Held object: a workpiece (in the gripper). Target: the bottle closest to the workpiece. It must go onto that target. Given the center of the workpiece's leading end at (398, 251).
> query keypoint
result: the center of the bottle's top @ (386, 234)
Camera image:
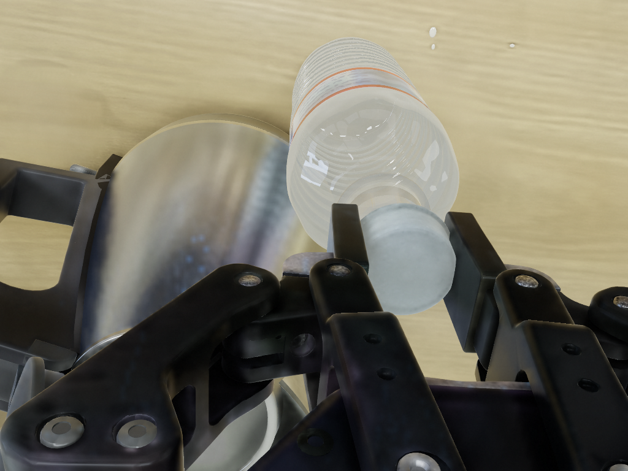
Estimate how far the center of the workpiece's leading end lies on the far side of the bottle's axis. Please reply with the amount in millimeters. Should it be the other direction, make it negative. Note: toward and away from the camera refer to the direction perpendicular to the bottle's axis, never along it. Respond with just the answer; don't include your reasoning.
-3.1
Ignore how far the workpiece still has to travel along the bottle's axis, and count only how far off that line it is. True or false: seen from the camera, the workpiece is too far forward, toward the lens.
True
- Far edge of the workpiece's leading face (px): (410, 294)
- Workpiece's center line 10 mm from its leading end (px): (404, 269)
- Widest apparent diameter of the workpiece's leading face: 107 px
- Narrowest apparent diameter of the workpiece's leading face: 92 px
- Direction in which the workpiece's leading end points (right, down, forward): [-0.02, -0.44, 0.90]
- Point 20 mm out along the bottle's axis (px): (395, 266)
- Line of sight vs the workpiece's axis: 29°
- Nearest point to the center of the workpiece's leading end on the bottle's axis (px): (394, 263)
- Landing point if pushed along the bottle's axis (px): (390, 223)
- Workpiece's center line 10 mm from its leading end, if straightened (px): (404, 269)
